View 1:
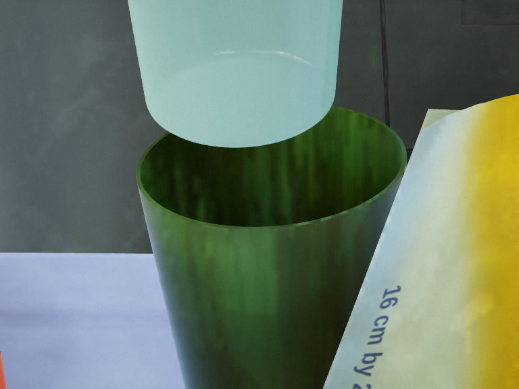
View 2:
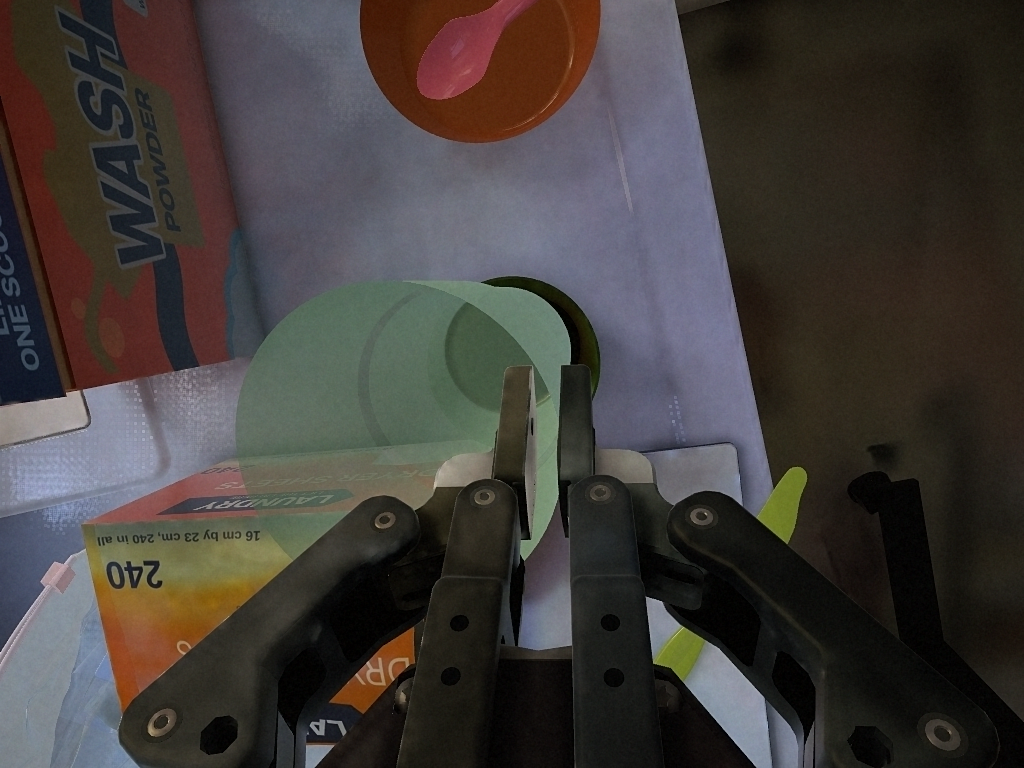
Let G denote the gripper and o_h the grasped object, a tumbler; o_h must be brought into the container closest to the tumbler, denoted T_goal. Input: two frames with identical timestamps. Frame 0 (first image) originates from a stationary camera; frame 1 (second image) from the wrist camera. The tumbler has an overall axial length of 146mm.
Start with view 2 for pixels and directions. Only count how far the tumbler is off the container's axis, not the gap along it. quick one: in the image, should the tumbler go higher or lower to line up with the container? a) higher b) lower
b
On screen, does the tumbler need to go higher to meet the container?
No
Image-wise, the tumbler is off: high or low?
High
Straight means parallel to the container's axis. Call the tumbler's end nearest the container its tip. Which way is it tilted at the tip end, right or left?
right
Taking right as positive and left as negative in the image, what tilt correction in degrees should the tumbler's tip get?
-4.4°
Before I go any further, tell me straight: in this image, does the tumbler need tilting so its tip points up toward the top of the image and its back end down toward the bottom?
No
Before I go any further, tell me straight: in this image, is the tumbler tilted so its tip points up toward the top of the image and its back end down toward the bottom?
Yes
